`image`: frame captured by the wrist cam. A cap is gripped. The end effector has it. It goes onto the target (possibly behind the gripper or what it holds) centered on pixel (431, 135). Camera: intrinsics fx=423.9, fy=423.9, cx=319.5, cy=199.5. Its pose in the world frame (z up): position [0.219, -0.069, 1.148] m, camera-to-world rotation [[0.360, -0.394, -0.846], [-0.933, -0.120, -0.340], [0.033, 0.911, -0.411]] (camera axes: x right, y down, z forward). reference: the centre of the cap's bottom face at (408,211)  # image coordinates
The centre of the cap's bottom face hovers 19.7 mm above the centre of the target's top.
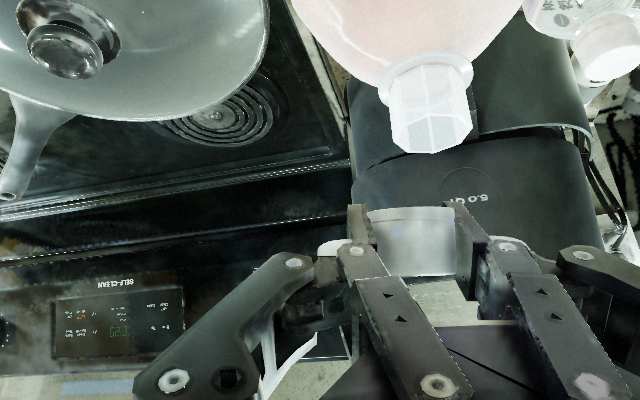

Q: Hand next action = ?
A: Swing the cap's tail end 3.8° right and 14.3° towards the camera, pivoting on its leading end. Move the cap 12 mm right and 18 mm towards the camera. Then push it straight on.
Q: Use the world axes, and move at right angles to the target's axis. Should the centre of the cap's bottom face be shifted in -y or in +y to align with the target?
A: +y
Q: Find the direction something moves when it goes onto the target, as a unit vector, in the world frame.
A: [0.00, 0.00, -1.00]
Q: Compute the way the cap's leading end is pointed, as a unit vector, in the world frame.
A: [0.24, 0.09, -0.97]
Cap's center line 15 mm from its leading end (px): (411,252)
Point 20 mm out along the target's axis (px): (440,187)
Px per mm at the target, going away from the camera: 1.5
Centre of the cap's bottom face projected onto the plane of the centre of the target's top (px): (402,164)
